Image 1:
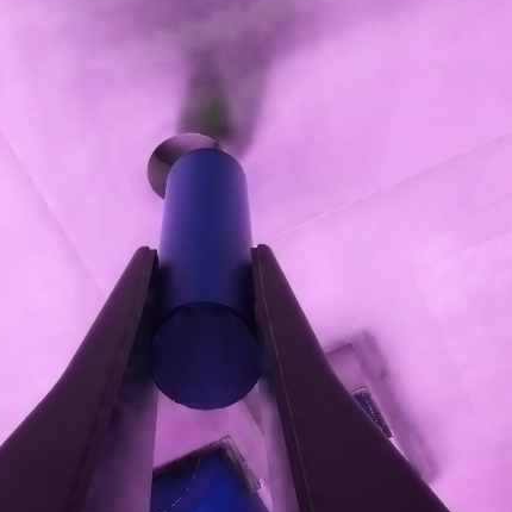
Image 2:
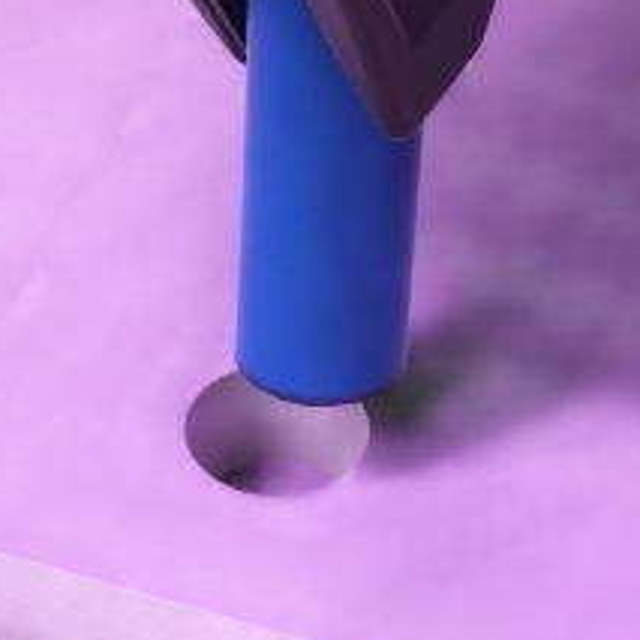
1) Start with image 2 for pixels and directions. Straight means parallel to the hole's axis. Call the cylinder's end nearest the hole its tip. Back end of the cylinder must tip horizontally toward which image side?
Left
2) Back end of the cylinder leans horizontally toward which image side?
Right
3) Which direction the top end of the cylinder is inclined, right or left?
It is inclined to the right.
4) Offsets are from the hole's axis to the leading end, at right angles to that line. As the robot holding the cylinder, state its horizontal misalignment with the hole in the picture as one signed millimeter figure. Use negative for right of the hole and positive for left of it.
-4.0 mm
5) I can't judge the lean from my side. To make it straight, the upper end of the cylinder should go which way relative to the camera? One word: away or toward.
toward
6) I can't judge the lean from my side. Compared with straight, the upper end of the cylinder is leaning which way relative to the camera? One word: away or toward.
away
